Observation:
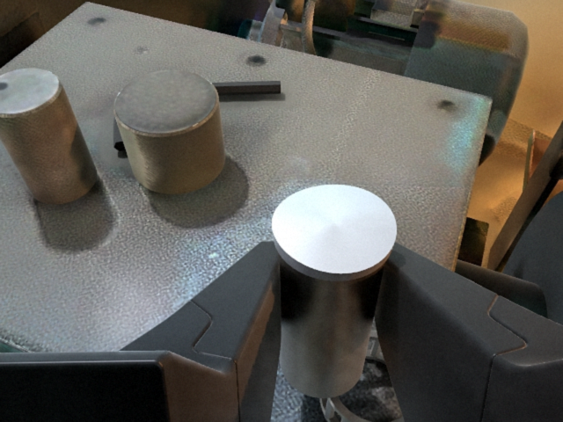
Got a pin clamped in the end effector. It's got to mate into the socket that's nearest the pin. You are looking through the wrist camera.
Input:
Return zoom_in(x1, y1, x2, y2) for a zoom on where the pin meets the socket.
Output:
zoom_in(200, 72, 550, 422)
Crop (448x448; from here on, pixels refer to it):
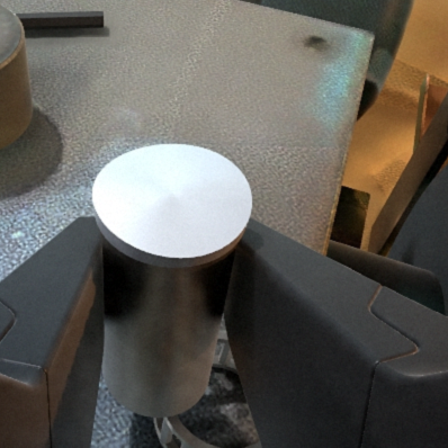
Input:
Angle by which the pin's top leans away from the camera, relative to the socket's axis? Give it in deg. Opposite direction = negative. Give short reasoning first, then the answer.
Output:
Leading end at (155, 367)
30 mm back along its center line: (164, 265)
If it were straight, that would be at (169, 285)
The difference has a component of 18.5 px away from the camera
At about 5.73 px/mm, that's 18.5 / 5.73 = 3.2 mm
Its top leans asin(3.2 / 30) = 6° that way, so its leading end points towards the camera
Answer: 6
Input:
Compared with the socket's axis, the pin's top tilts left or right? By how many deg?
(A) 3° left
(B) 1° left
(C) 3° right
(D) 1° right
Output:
A
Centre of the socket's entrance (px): (225, 390)
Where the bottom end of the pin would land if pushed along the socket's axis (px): (155, 370)
